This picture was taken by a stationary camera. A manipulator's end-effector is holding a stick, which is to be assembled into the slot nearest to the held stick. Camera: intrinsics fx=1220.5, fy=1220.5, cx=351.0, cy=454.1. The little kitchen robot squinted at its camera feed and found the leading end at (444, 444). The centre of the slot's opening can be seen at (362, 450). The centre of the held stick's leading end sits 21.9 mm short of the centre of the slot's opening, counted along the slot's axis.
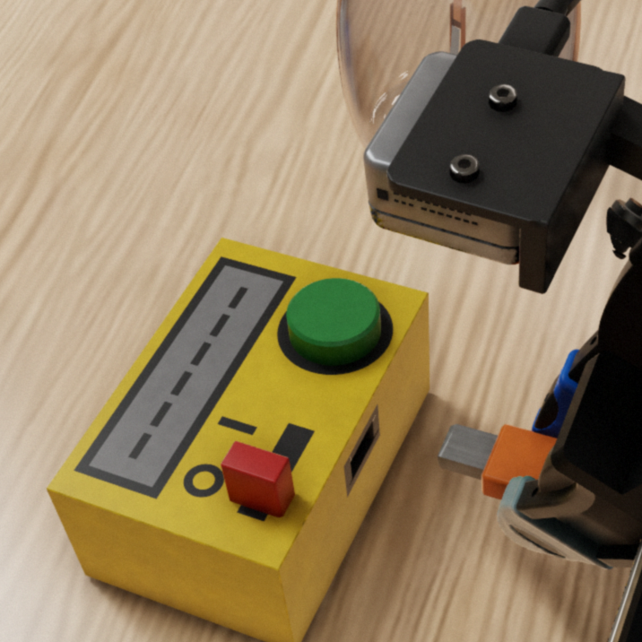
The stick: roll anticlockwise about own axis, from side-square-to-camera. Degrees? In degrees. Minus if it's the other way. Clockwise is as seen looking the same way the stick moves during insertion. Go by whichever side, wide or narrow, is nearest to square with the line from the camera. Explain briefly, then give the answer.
Across its leading end, its midline runs from (436, 462) to (451, 427)
Square to the camera, that would run from (437, 466) to (450, 423)
So it's rolled about 32° clockwise
Answer: -32
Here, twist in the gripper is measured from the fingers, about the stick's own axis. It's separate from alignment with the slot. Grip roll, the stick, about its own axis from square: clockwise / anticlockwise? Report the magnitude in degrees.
1° clockwise
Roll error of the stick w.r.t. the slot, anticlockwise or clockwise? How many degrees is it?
3° anticlockwise
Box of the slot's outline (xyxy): [351, 423, 373, 477]
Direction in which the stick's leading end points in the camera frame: [-0.92, -0.27, 0.29]
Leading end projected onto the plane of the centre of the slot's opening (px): (372, 422)
